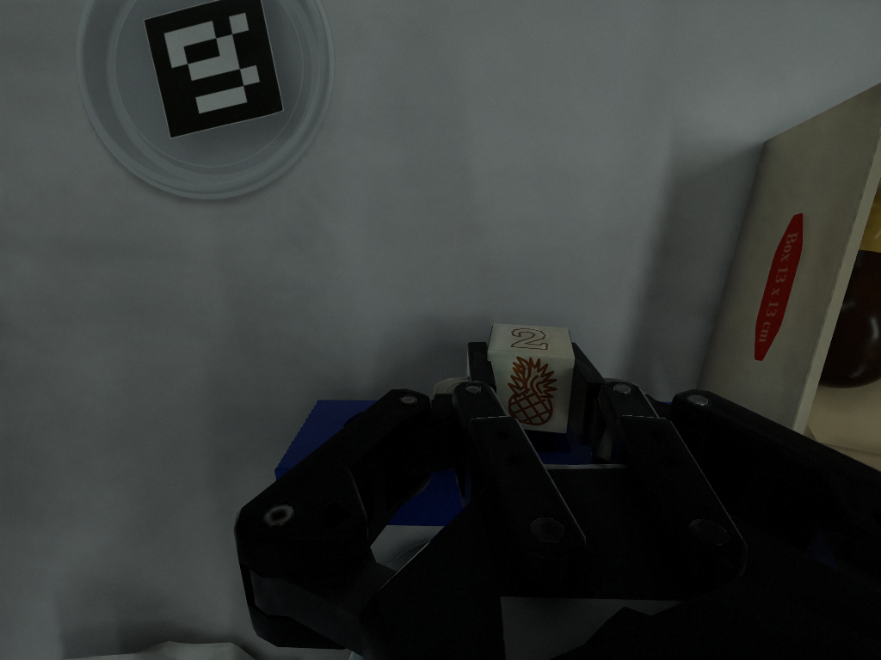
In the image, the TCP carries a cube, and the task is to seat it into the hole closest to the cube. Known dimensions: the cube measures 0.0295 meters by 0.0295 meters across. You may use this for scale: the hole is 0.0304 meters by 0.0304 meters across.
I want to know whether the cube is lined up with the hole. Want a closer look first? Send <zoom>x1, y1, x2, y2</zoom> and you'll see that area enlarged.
<zoom>410, 320, 610, 520</zoom>
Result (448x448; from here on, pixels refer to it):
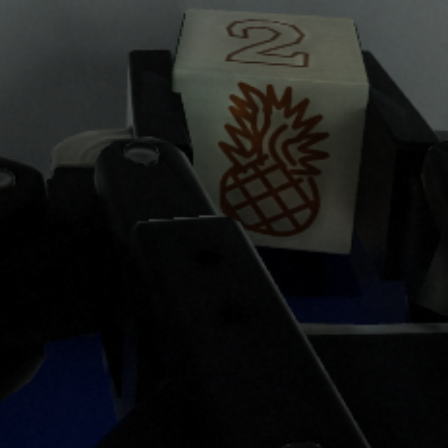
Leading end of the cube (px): (257, 200)
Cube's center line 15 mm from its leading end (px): (263, 122)
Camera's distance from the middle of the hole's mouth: 17.8 cm
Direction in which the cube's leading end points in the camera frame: [0.00, 0.94, 0.35]
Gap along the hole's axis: 7.1 mm
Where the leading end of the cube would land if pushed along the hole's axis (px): (255, 235)
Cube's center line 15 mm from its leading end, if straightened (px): (261, 122)
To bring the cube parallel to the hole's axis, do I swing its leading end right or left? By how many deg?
Right, 1 deg
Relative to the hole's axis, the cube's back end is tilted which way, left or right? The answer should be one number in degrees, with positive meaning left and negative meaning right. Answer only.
-1
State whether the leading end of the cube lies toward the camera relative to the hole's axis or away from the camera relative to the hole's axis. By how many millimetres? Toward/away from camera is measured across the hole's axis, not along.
Away, 2.5 mm
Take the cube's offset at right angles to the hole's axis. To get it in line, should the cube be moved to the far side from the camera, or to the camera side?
To the camera side, 2.5 mm.
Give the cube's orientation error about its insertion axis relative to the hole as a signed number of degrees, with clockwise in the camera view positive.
8°
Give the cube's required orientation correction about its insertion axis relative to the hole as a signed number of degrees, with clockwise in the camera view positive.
-8°
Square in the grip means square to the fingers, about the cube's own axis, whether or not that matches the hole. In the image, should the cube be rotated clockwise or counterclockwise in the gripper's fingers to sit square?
counterclockwise
